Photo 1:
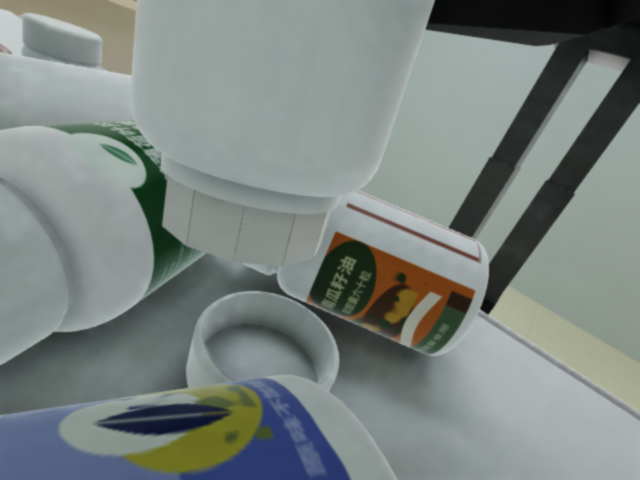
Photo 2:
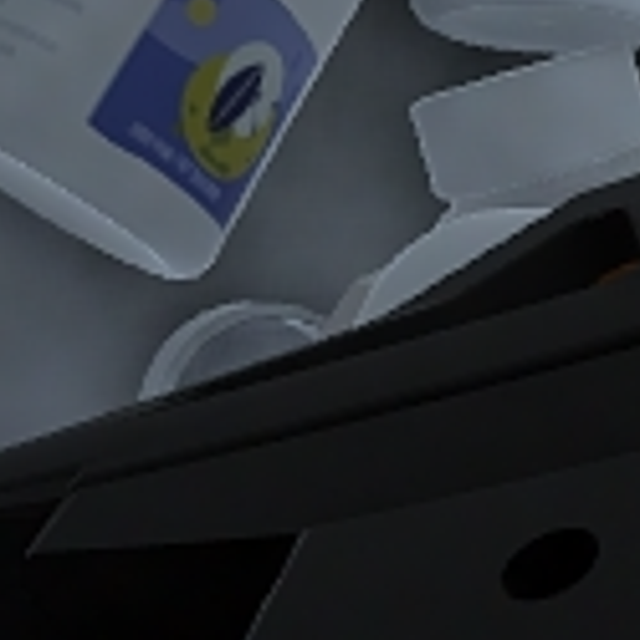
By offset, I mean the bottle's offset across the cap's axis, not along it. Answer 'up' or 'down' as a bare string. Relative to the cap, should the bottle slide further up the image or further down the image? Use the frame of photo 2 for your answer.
down

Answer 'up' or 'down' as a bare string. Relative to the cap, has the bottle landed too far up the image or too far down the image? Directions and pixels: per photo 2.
up

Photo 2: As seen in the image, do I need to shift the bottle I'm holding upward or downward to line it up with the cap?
downward

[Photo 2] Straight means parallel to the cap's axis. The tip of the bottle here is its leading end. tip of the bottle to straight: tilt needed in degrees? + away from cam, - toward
+7.1°

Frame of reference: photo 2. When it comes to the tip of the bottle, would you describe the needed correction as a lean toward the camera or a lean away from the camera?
Away

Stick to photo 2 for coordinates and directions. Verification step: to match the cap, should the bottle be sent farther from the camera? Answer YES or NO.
NO

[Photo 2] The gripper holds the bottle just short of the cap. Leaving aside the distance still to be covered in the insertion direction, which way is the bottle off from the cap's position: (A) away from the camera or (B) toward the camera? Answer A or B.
A

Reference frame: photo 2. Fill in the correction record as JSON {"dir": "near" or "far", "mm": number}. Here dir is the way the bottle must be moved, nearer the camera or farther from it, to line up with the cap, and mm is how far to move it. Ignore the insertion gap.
{"dir": "near", "mm": 7.3}
